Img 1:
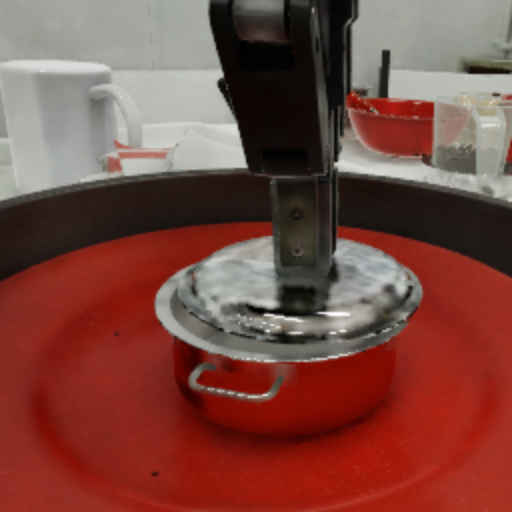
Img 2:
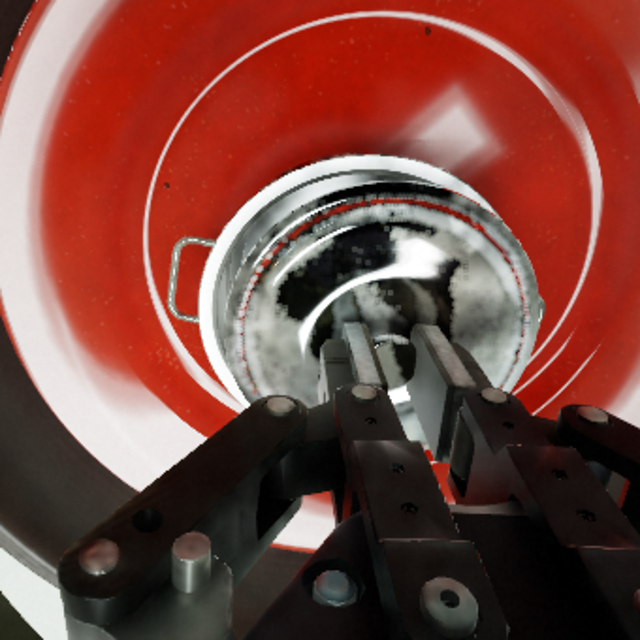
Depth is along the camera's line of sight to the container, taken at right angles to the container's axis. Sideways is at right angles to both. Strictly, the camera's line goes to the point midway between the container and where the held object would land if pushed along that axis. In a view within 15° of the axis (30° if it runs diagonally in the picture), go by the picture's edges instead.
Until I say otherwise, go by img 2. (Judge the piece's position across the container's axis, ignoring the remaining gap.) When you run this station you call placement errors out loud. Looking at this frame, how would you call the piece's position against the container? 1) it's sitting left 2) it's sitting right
2
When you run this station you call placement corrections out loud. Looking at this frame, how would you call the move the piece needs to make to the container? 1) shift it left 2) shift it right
1
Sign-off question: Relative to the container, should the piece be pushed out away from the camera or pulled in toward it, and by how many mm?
In toward the camera, 7.1 mm
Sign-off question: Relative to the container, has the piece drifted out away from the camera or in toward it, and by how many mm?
Out away from the camera, 7.1 mm
